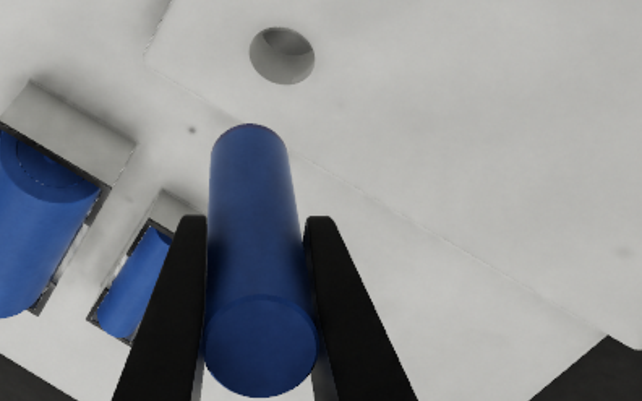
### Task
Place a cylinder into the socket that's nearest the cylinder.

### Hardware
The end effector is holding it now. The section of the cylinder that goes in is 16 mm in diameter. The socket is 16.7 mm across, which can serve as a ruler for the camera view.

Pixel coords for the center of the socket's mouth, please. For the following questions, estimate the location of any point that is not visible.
(281, 56)
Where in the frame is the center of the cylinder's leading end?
(249, 158)
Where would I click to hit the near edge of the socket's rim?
(290, 29)
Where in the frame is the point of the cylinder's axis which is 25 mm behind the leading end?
(254, 234)
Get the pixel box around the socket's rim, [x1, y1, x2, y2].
[249, 27, 314, 84]
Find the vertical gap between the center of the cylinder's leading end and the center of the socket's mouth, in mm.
38
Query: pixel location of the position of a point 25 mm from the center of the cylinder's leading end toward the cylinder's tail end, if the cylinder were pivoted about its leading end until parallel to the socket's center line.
(217, 256)
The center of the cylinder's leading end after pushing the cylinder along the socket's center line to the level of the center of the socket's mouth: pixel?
(282, 56)
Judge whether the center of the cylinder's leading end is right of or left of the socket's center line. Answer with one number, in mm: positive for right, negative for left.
0
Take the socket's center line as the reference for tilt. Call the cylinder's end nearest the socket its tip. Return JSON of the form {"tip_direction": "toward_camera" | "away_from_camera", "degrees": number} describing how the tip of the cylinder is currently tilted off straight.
{"tip_direction": "away_from_camera", "degrees": 16}
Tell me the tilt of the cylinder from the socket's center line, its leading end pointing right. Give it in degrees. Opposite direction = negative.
-11
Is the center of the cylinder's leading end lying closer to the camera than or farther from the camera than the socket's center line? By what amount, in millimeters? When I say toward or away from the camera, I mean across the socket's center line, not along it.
0 mm
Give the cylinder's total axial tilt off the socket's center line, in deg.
19
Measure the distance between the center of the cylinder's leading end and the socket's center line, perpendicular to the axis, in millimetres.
0
